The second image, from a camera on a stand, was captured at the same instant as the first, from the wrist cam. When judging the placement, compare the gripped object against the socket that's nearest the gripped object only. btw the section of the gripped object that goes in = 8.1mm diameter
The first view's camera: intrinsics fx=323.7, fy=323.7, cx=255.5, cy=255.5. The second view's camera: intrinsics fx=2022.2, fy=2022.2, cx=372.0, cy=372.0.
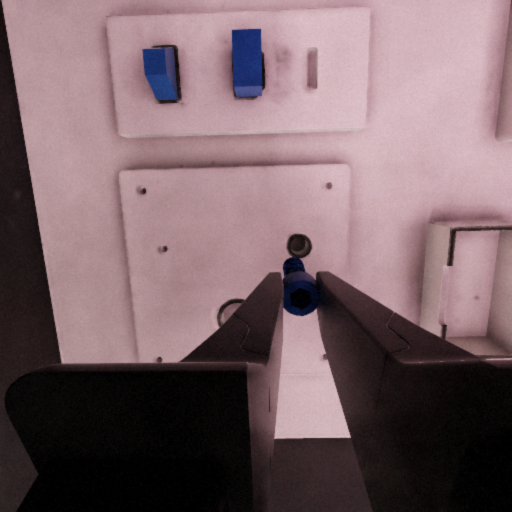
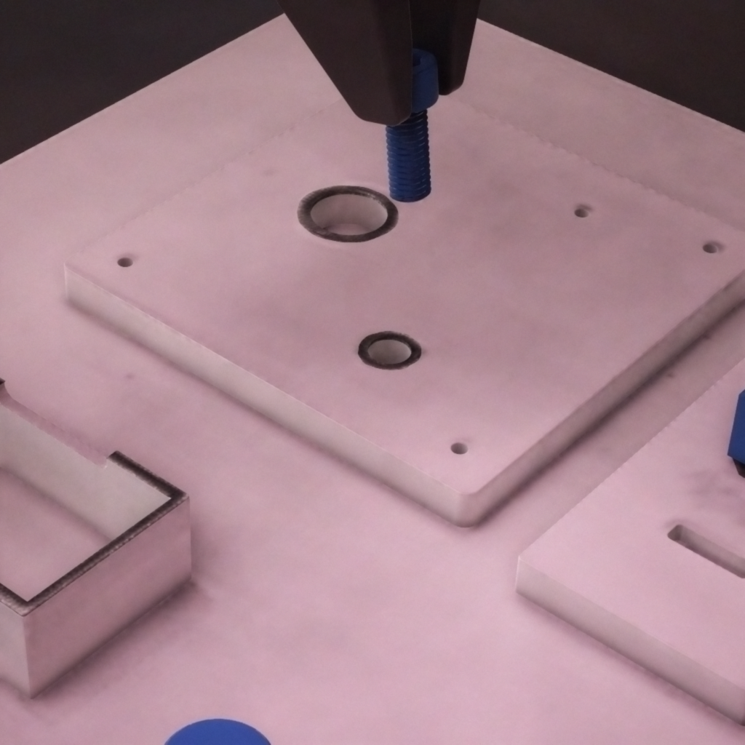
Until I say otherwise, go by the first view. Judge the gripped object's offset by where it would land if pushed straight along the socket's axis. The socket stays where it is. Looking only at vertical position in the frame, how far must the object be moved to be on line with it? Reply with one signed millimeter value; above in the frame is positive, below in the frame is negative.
+2.0 mm

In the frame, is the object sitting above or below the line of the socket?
Below

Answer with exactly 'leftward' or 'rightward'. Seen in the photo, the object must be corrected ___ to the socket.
rightward

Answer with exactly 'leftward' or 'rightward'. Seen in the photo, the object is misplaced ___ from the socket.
leftward

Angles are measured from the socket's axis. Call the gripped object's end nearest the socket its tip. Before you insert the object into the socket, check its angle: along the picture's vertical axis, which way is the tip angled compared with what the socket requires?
Up

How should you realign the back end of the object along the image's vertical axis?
Tilt it up
